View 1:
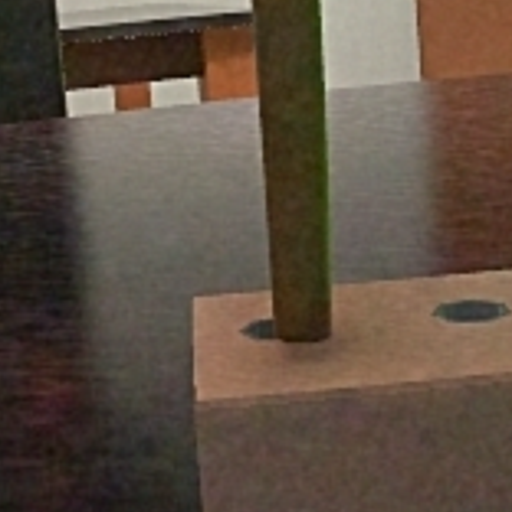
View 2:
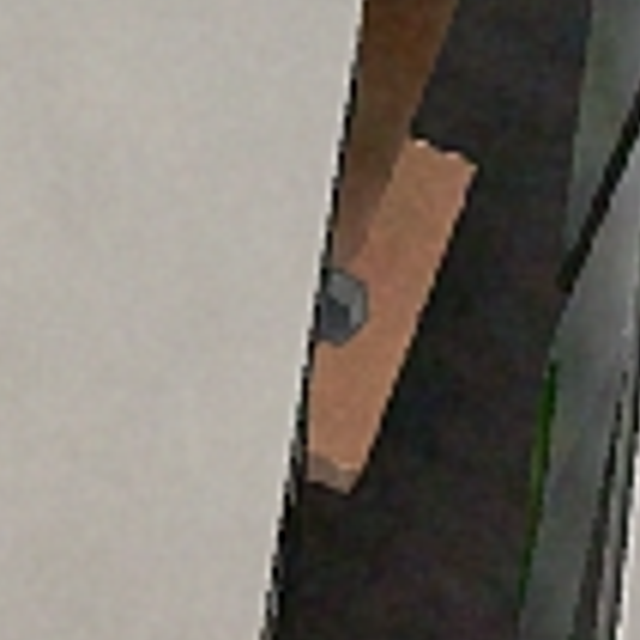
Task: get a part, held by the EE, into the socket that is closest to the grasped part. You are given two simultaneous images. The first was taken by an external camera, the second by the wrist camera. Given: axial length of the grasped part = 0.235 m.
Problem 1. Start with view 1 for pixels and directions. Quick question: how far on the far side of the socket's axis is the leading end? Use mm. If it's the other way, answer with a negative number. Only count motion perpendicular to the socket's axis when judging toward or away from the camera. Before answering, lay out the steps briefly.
Leading end at x=304, y=334, socket at x=281, y=328
Gap along the axis ≈ 0.9 mm
Pushed straight in, it lands at x=305, y=345
Its miss has a component of 18.7 px toward the camera
Scale that way ≈ 3.93 px/mm
Offset = 18.7 / 3.93 = 4.8 mm
Answer: -4.8
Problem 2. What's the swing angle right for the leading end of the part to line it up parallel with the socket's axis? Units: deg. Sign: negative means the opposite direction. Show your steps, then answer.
Leading end at x=304, y=334
10 mm back along its center line: x=298, y=205
If it were straight, that would be at x=296, y=205
The difference has a component of 2.4 px right
At about 13.6 px/mm, that's 2.4 / 13.6 = 0.2 mm
Its top leans asin(0.2 / 10) = 1° that way, so its leading end points left
Answer: +1
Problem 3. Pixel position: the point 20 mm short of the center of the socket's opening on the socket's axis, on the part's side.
x=262, y=78
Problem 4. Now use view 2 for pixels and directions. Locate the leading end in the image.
x=335, y=240
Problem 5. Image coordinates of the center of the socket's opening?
x=330, y=305
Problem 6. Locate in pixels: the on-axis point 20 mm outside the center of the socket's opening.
x=342, y=277
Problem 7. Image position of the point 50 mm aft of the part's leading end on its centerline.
x=357, y=147
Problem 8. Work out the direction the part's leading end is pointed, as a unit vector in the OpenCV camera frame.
[-0.06, 0.15, 0.99]
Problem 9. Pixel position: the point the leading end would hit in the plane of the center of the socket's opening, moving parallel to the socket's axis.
x=335, y=241
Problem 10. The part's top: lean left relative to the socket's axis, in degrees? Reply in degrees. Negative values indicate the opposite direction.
+1
